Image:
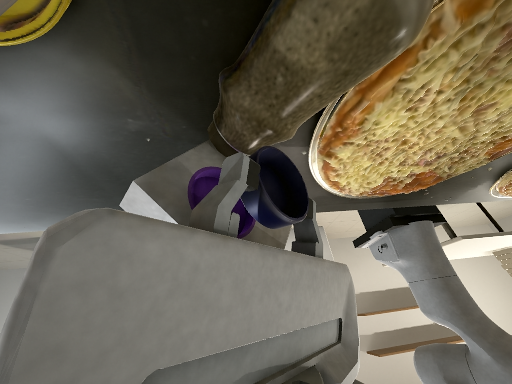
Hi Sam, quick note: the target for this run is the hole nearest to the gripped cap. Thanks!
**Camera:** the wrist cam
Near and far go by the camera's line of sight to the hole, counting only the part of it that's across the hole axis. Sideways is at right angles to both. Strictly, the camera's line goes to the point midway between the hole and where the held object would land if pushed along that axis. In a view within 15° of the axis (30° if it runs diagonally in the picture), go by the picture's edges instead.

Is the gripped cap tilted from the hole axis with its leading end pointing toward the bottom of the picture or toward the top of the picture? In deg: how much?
up, 5 deg
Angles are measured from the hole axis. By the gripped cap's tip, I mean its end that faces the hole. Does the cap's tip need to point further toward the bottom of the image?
Yes
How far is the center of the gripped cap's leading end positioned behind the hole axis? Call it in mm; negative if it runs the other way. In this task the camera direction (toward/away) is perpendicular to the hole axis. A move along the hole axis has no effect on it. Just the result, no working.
+4.7
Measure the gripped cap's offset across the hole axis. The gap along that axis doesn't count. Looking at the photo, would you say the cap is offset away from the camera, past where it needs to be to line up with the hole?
Yes
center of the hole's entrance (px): (226, 200)
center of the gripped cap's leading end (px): (264, 192)
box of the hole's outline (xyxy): [191, 169, 253, 236]
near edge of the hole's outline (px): (200, 217)
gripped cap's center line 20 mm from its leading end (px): (285, 181)
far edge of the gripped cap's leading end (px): (279, 180)
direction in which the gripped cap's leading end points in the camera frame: [-0.69, 0.38, 0.61]
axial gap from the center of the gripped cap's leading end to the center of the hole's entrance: 32.8 mm
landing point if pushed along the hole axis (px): (238, 210)
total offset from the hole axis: 13.7 mm
